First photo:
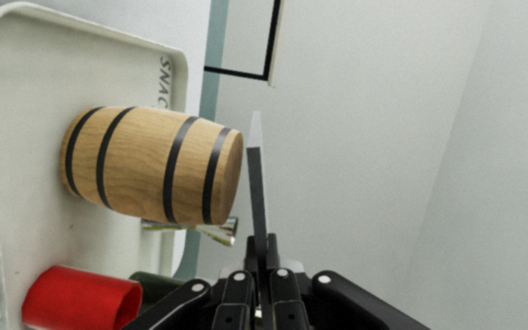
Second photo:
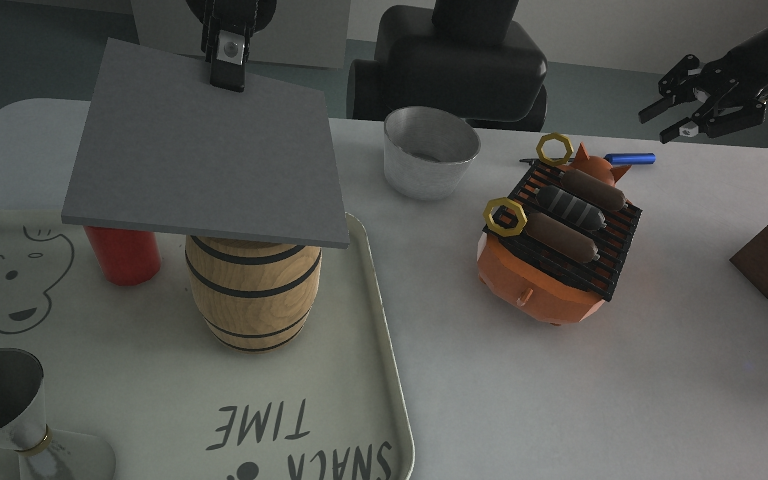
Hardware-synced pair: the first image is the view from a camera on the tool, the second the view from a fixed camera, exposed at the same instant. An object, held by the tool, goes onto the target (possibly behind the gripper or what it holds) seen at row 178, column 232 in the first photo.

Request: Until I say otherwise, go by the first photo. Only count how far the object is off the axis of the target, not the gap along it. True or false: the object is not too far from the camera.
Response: True
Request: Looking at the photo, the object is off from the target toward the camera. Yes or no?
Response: Yes
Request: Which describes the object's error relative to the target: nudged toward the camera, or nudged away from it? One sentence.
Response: It's nudged toward the camera.
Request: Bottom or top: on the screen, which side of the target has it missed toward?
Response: bottom
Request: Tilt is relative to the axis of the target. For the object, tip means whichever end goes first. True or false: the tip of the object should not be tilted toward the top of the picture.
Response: False
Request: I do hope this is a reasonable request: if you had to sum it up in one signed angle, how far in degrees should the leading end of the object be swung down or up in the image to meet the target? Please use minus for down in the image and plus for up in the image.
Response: +15°
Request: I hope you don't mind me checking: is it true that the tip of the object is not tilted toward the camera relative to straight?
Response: No
